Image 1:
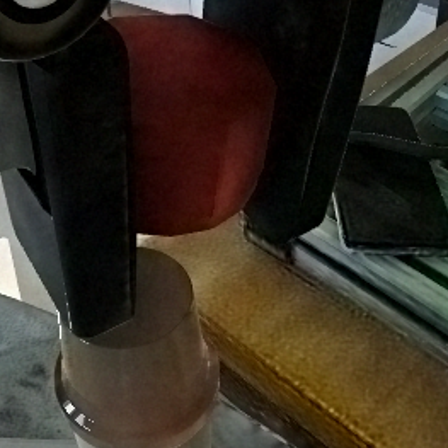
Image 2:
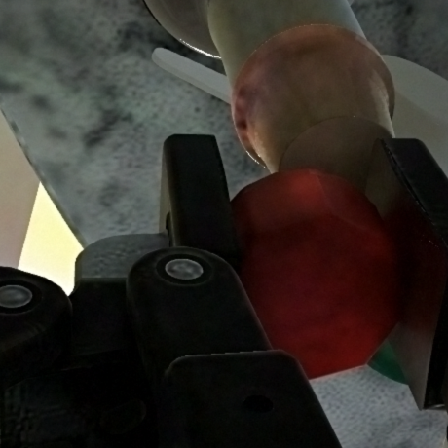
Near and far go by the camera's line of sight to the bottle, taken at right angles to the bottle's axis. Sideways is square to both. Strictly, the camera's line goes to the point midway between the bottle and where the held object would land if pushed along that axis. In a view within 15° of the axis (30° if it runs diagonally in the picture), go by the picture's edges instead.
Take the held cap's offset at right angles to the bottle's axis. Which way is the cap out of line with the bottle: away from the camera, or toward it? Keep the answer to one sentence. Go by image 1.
It is out of line away from the camera.
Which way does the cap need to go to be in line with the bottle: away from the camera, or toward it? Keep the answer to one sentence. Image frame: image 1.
It needs to go toward the camera.
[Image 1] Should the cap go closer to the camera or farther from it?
Closer
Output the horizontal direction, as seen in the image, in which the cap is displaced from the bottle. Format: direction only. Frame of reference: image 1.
right
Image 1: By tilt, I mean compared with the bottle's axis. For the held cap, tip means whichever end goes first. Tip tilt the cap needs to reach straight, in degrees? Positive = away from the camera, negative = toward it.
-5.2°
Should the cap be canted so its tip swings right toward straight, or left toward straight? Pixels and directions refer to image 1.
Right
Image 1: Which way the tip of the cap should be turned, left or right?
It should be turned to the right.
